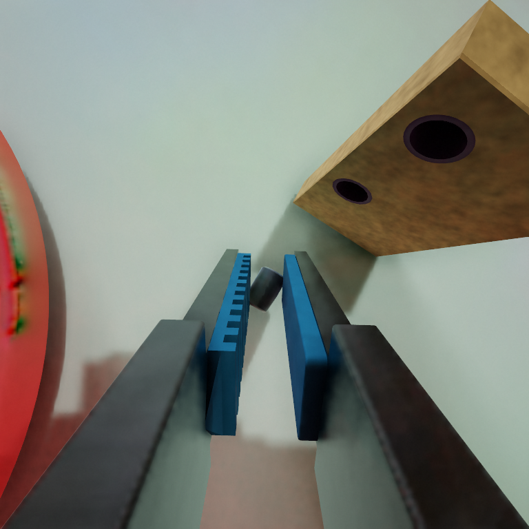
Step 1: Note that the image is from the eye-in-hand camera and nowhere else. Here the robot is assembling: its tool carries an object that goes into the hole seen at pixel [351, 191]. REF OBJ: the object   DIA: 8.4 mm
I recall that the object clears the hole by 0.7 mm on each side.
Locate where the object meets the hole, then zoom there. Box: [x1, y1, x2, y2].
[200, 150, 390, 340]
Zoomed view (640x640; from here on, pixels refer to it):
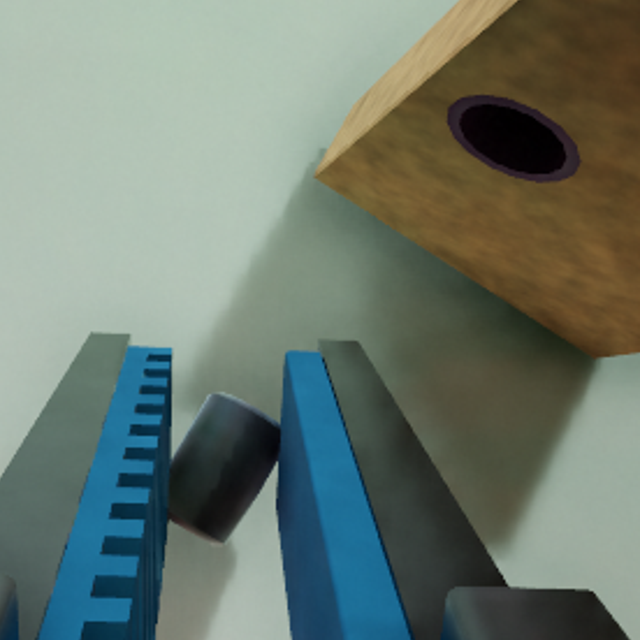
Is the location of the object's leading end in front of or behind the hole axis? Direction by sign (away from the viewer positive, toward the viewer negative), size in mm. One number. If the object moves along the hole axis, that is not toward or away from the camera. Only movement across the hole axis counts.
9
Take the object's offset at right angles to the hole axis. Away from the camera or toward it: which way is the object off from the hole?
away
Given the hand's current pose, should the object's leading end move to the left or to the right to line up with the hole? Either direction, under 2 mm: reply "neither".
right
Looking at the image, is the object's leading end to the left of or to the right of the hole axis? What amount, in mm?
left, 9 mm
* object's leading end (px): [252, 411]
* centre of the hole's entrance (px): [511, 140]
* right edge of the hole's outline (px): [563, 166]
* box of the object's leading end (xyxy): [212, 387, 292, 434]
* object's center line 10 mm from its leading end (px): [197, 505]
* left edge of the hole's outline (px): [460, 114]
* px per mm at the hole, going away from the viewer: 5.9
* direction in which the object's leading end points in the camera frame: [0.50, -0.85, 0.14]
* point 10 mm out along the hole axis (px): [459, 236]
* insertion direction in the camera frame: [0.49, -0.86, 0.14]
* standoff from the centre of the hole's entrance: 31 mm
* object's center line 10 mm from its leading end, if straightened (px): [199, 506]
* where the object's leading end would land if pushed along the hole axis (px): [404, 138]
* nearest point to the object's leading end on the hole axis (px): [346, 446]
